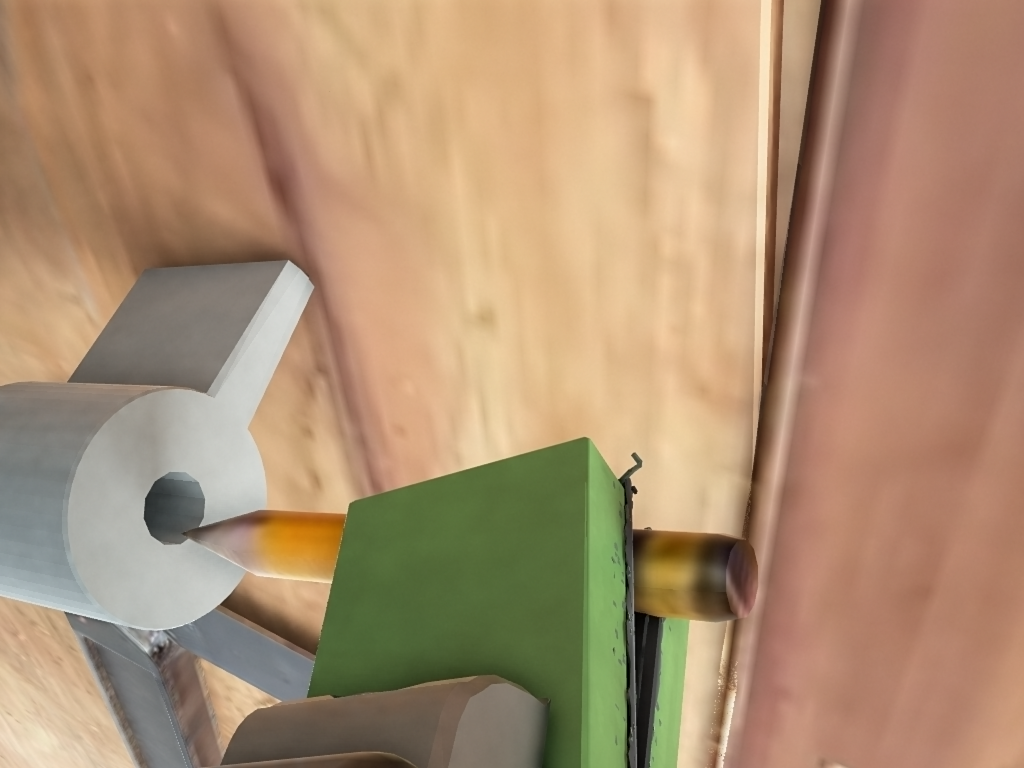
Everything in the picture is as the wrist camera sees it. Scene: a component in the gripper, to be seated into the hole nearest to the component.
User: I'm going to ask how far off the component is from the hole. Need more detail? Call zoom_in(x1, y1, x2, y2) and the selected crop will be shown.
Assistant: zoom_in(30, 330, 420, 720)
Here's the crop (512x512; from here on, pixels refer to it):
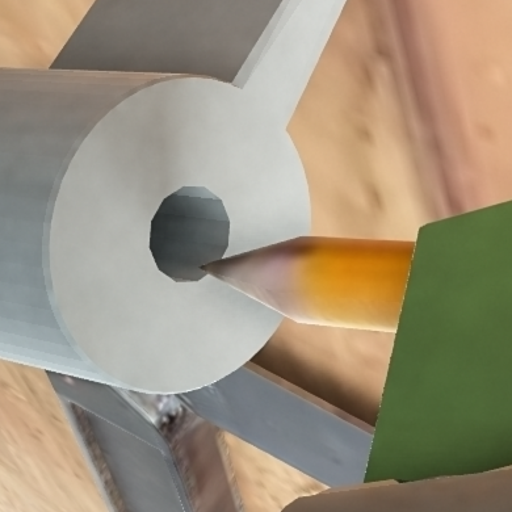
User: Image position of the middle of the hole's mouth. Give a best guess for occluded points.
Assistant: (190, 234)
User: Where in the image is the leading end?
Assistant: (198, 267)
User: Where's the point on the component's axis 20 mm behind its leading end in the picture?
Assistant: (366, 280)
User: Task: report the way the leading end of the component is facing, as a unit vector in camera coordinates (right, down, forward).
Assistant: [-0.82, 0.02, 0.57]
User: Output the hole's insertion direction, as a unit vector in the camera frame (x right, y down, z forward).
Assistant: [-0.80, -0.02, 0.60]
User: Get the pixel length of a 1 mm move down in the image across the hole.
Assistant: 11.4
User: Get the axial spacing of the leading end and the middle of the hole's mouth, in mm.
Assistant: 4.3 mm
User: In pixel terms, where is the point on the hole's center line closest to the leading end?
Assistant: (221, 238)
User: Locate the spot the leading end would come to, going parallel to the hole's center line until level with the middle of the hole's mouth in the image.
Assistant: (167, 262)
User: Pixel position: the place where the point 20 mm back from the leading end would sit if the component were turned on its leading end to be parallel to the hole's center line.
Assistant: (359, 292)
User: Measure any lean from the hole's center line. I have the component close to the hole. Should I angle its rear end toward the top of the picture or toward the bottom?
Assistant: Bottom
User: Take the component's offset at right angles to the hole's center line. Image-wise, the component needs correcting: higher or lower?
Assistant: Higher
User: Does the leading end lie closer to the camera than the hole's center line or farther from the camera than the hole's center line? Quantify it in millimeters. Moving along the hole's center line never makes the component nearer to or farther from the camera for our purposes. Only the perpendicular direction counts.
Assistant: closer, 1.8 mm
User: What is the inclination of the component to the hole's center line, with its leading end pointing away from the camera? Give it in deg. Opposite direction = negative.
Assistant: -2
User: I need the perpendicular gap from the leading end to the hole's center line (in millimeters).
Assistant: 3.3 mm
